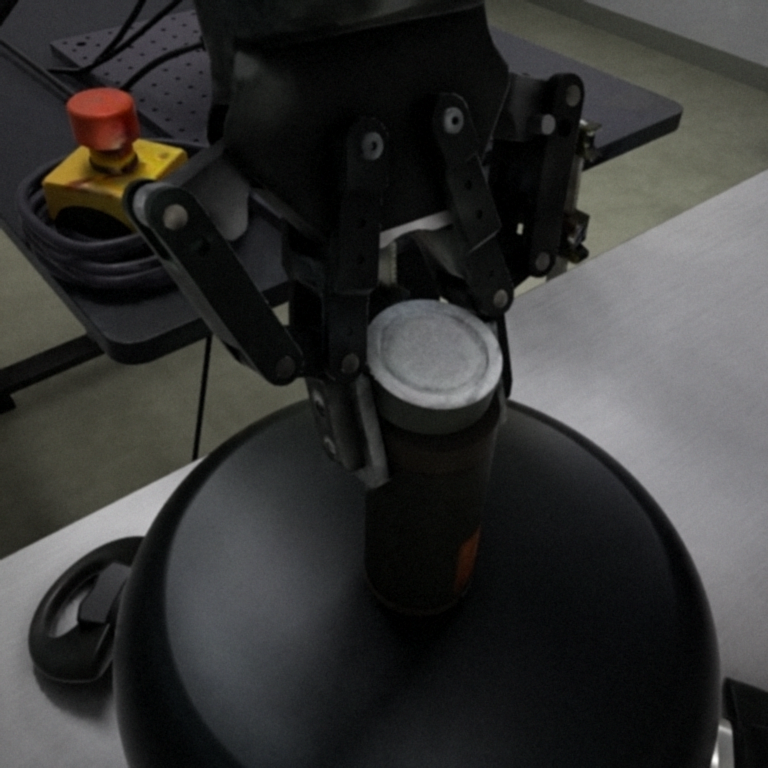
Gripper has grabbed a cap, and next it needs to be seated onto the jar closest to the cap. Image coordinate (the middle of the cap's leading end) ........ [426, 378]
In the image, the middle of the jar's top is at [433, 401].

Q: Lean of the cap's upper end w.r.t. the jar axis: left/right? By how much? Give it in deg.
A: Right, 7°
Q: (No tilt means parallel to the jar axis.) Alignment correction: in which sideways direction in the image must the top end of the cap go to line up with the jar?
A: Left
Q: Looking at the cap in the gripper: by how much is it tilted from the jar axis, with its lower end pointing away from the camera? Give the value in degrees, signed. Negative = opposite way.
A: 9
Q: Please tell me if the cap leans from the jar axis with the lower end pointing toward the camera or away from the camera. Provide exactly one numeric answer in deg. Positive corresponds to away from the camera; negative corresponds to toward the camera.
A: 9
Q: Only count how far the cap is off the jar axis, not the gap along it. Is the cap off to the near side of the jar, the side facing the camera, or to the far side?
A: far
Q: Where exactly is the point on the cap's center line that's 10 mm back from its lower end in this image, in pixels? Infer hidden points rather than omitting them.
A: [432, 357]
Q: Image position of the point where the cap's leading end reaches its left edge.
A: [358, 367]
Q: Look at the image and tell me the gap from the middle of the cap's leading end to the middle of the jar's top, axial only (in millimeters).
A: 6.5 mm
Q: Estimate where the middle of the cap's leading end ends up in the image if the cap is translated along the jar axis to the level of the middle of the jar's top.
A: [424, 394]
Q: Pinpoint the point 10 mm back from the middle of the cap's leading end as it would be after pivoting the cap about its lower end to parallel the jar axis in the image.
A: [428, 352]
